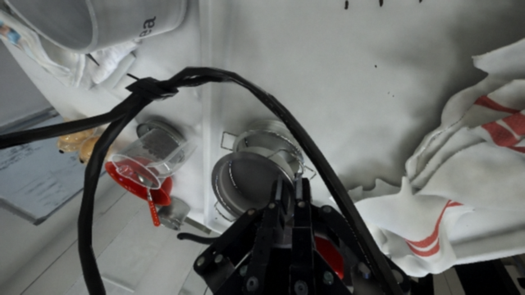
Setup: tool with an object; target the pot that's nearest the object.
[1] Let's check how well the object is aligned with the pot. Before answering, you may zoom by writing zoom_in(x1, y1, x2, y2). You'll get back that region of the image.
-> zoom_in(210, 120, 320, 230)
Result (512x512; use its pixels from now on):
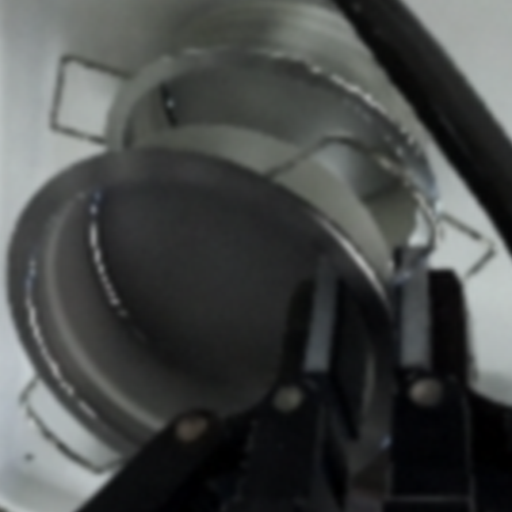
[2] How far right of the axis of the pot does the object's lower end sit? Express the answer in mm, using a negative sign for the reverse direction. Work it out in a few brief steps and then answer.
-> Leading end at (234, 268), pot at (262, 188)
Gap along the axis ≈ 28.8 mm
Pushed straight in, it lands at (264, 190)
Its miss has a component of 2.7 px right
Scale that way ≈ 3.49 px/mm
Offset = 2.7 / 3.49 = 0.8 mm
Answer: 0.8
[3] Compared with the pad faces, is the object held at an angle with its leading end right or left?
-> right
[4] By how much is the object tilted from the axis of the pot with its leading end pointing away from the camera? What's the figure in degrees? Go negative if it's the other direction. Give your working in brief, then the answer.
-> If it were straight, the object would be seen about 56° from end-on
It's seen about 40° from end-on
Its tail end leans 56 - 40 = 16° toward the camera, so its leading end points away from the camera
Answer: 16
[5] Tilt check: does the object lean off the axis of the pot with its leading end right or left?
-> right
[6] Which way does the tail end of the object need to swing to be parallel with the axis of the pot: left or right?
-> right
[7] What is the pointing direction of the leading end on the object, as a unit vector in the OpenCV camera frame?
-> [0.32, -0.41, 0.86]
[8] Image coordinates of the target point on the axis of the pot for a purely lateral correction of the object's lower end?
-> (231, 266)
